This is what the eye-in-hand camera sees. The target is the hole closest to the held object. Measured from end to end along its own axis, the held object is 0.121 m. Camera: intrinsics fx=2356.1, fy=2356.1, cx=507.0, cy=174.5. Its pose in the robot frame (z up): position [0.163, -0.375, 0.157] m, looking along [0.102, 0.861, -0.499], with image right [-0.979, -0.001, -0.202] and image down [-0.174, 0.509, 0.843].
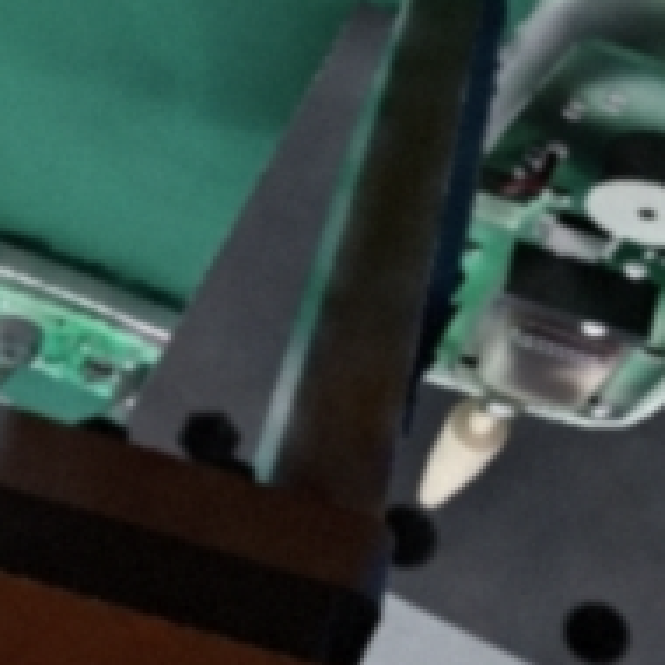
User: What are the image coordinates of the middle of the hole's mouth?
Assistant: [403, 536]
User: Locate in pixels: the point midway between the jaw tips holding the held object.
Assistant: [654, 148]
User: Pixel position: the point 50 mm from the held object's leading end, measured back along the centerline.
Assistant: [541, 335]
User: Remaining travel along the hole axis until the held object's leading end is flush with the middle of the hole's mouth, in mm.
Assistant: 10.3 mm
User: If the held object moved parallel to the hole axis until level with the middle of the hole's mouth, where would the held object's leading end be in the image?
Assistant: [411, 524]
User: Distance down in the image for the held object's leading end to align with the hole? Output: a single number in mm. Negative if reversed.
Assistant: +1.7
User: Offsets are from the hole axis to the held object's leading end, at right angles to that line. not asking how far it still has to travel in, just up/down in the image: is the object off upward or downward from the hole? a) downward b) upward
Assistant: b
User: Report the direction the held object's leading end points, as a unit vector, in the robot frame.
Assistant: [0.26, 0.97, 0.00]
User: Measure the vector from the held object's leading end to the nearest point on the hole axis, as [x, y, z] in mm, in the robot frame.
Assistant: [0.6, -0.2, 1.8]
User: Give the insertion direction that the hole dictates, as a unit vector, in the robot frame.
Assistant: [0.25, 0.97, 0.00]
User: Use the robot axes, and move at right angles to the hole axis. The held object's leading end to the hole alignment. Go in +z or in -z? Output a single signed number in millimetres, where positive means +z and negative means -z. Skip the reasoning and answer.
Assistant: +1.8
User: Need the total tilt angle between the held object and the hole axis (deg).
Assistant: 0°
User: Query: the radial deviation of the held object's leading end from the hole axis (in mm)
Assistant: 2.0 mm
